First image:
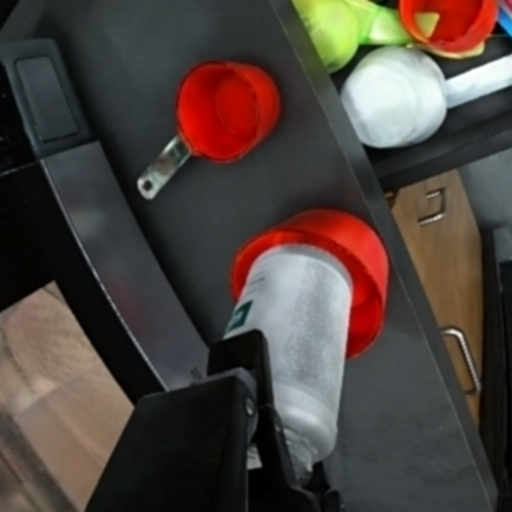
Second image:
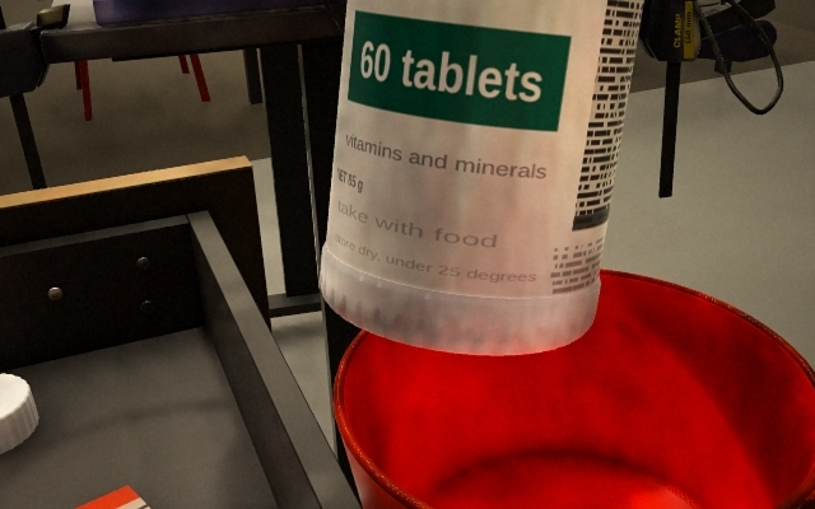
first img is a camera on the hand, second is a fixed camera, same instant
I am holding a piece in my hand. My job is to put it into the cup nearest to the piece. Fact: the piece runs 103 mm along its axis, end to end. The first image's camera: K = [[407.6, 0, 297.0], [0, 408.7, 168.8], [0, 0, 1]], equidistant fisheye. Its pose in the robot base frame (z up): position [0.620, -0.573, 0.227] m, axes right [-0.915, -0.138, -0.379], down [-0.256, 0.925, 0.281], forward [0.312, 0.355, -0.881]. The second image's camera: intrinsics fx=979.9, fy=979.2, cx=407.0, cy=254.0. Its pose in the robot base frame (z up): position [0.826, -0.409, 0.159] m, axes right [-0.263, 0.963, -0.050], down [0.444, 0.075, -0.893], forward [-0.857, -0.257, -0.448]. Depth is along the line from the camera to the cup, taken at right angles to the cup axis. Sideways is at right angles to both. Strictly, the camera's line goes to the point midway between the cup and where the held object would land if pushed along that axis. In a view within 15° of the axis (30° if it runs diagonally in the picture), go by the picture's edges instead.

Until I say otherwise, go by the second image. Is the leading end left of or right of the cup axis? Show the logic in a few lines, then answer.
Leading end at (454, 311), cup at (574, 381)
Gap along the axis ≈ 12.5 mm
Pushed straight in, it lands at (456, 365)
Its miss has a component of 117.9 px left
Scale that way ≈ 5.15 px/mm
Offset = 117.9 / 5.15 = 22.9 mm
Answer: left
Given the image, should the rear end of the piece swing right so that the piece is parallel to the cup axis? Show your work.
Leading end at (454, 311)
50 mm back along its center line: (487, 49)
If it were straight, that would be at (446, 57)
The difference has a component of 38.5 px right
At about 5.71 px/mm, that's 38.5 / 5.71 = 6.7 mm
Its rear end leans asin(6.7 / 50) = 8° that way, so its leading end points left
Answer: no
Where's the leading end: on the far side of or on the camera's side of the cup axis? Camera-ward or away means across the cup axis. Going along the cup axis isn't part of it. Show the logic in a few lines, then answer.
The second image: leading end at (454, 311), cup at (574, 381)
The first image: leading end at (301, 282), cup at (301, 302)
Let g be the gap along the axis, d the offset away from the second image's camera, and s the offset to the right in the second image
s ≈ -22.9 mm
In the second image it looks 12.3 mm out along the axis: 0.83 g + 0.56 d + 0.04 s = 12.3
In the first image it looks -6.1 mm across the axis (right is positive): 0.89 d + 0.46 s = -6.1
Solving: g = 12.6 mm, d = 5.0 mm
Answer: far side
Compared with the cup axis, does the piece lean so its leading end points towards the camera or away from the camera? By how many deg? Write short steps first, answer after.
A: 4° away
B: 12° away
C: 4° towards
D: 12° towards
If it were straight, the piece would be seen about 60° from end-on
It's seen about 72° from end-on
Its rear end leans 72 - 60 = 12° away from the camera, so its leading end points towards the camera
Answer: D
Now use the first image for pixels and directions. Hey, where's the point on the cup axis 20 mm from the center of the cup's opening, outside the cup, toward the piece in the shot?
(287, 323)
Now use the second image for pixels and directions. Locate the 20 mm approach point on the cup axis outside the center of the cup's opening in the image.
(577, 290)
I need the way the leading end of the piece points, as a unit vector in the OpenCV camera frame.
[-0.11, 0.96, 0.26]
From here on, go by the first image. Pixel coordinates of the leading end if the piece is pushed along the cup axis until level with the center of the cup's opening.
(310, 270)
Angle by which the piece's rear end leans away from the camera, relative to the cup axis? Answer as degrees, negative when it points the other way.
1
